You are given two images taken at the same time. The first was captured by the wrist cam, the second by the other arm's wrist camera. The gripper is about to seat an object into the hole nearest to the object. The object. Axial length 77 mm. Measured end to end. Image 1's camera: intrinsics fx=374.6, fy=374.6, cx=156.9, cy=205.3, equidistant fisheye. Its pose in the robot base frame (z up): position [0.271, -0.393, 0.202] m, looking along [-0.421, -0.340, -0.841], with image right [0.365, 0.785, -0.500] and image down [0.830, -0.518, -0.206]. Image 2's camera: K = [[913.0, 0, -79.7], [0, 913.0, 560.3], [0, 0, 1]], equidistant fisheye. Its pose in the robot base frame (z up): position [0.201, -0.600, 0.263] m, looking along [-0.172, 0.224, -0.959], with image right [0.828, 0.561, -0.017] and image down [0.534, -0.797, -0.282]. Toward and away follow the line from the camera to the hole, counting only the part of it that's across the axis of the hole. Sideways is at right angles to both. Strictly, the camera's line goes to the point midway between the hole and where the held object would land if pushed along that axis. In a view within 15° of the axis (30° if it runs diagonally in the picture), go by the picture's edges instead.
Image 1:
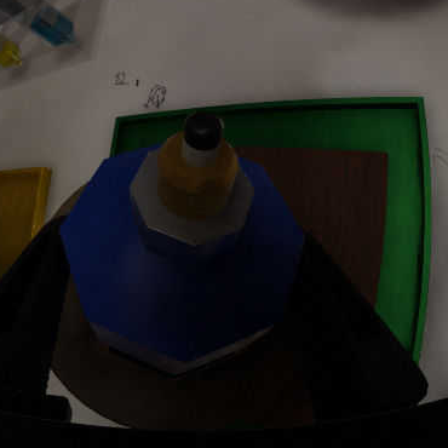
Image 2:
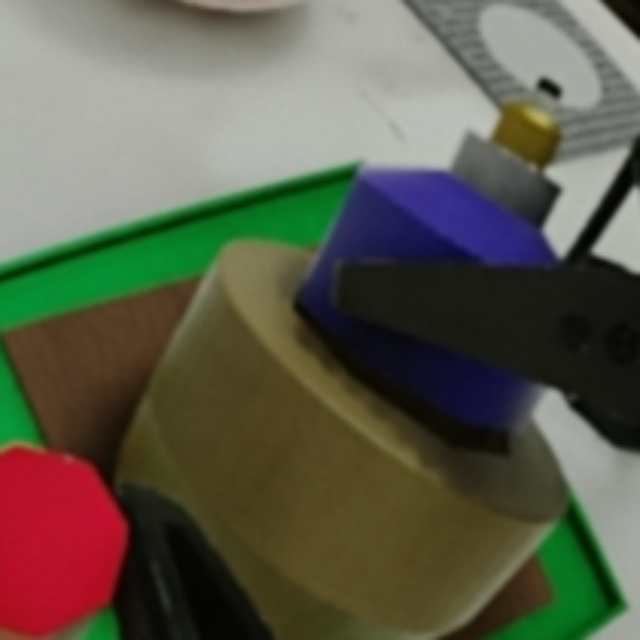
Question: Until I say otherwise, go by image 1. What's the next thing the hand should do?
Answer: Swing the object's rear end 4 deg toward the viewer, pivoting on its leading end. Shift the object 0.7 mm toward the viewer. Then push it straight in.
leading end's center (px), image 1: x=176, y=276
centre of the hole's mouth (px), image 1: x=175, y=281
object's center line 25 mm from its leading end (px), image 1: x=182, y=247
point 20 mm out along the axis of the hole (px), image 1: x=178, y=264
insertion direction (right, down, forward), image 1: [0.00, 0.45, 0.89]
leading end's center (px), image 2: x=412, y=349
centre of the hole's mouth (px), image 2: x=406, y=362
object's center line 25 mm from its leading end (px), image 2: x=459, y=265
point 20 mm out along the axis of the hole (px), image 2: x=448, y=299
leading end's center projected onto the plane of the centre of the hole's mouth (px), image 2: x=404, y=361
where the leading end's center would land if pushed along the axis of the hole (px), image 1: x=176, y=279
